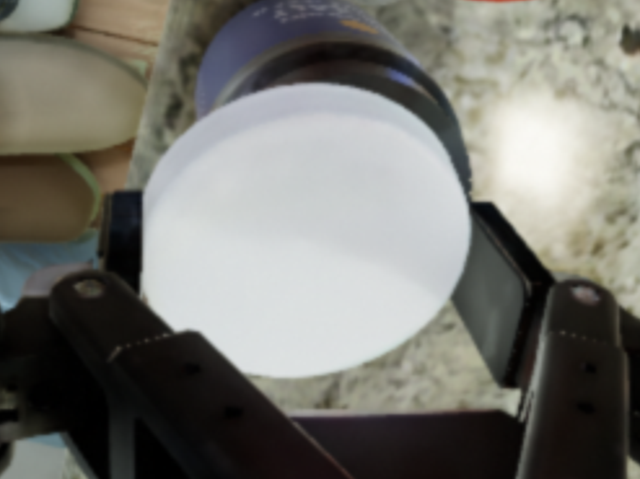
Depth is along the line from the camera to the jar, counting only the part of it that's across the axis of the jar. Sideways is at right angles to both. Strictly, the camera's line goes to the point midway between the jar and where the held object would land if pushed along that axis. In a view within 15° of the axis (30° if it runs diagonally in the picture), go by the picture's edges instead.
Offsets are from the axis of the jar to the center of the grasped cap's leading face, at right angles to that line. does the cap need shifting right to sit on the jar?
yes

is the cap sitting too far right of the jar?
no

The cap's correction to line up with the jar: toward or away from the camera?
Away

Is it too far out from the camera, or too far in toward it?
Too far in toward the camera, 6 mm.

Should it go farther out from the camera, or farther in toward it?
Farther out from the camera, 6 mm.

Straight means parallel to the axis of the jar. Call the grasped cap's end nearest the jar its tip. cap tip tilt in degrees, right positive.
5

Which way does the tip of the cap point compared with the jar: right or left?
Right

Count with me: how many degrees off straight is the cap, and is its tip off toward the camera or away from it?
11 degrees, toward the camera.

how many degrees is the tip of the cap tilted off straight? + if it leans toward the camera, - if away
+11°

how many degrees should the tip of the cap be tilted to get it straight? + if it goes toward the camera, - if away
-11°
